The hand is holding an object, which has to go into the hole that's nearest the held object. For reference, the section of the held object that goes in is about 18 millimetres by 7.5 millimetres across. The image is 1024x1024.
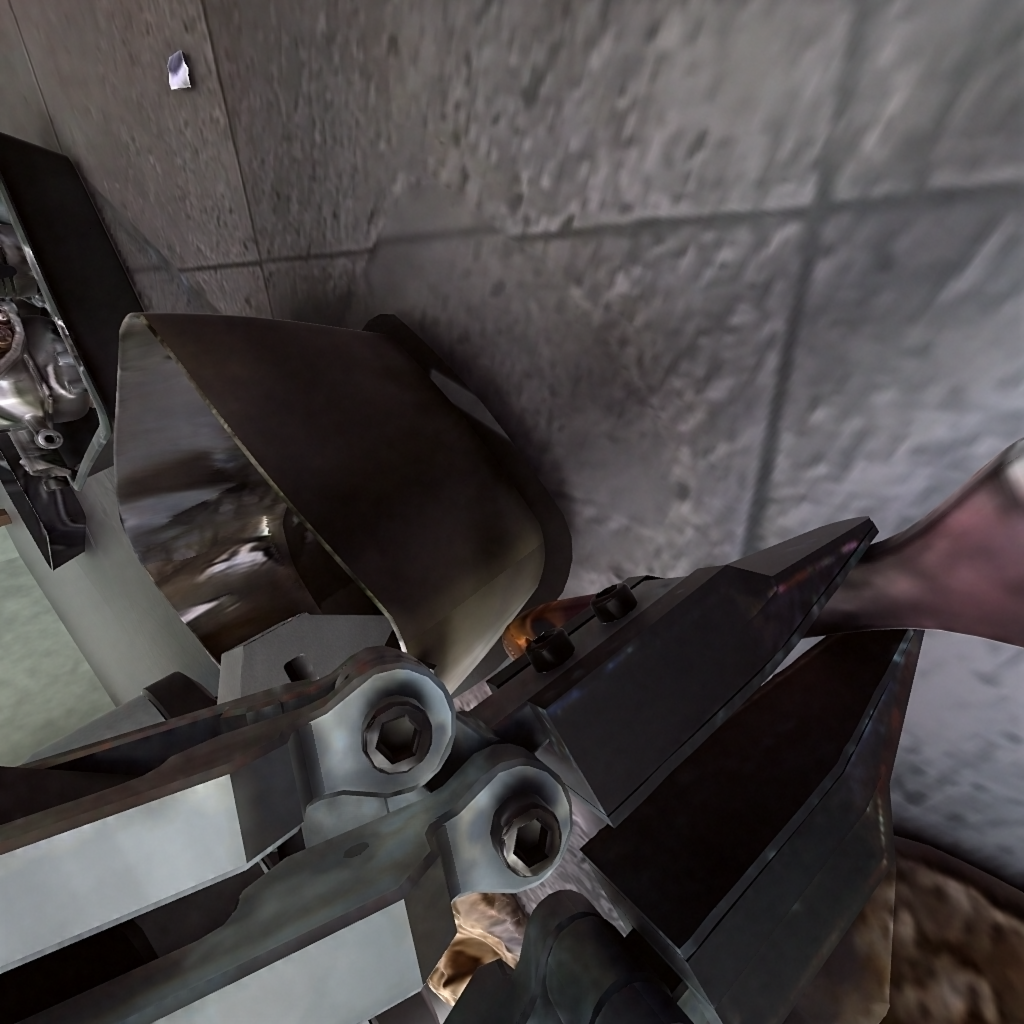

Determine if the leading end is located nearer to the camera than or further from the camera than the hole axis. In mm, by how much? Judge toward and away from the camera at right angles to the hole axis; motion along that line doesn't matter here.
3.1 mm further

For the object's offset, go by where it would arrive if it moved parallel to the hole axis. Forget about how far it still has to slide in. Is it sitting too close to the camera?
No

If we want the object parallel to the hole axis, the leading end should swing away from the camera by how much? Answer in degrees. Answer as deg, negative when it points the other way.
-7

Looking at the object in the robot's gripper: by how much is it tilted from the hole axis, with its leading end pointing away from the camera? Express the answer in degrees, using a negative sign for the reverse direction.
7

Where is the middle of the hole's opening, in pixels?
[303, 677]

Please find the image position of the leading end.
[512, 644]

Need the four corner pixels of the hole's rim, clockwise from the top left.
[282, 665], [304, 651], [324, 689], [303, 703]

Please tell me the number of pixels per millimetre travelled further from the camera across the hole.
1.9

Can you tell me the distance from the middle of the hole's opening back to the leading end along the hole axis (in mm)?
172.7

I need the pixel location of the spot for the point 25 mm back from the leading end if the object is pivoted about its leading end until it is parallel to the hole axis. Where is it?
[573, 634]

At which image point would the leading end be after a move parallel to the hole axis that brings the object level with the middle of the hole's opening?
[309, 676]
